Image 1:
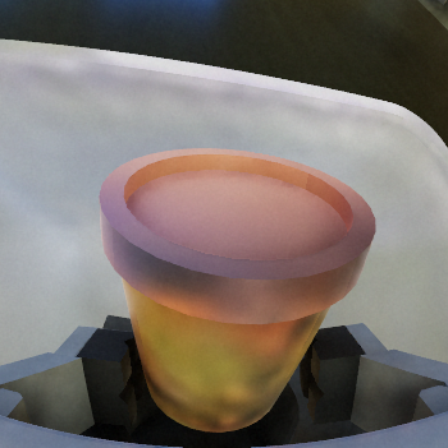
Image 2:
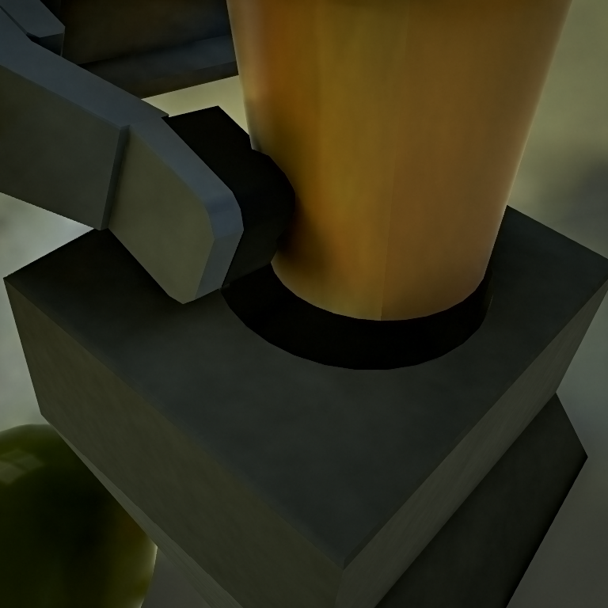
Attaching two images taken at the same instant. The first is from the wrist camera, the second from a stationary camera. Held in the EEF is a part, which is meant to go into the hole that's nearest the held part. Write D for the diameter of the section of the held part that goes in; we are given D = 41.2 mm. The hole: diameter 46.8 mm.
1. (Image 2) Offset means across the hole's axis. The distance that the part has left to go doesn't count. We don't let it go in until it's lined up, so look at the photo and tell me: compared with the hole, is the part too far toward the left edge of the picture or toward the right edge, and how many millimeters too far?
Toward the right edge, 3.3 mm
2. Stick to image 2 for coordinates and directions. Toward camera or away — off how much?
2.6 mm toward the camera.
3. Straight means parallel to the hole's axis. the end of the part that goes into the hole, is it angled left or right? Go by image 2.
right
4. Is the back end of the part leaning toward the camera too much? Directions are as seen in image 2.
No
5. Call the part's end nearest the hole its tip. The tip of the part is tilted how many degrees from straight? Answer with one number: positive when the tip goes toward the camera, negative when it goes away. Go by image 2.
+5°
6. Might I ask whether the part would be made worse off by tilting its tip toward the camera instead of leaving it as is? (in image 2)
Yes
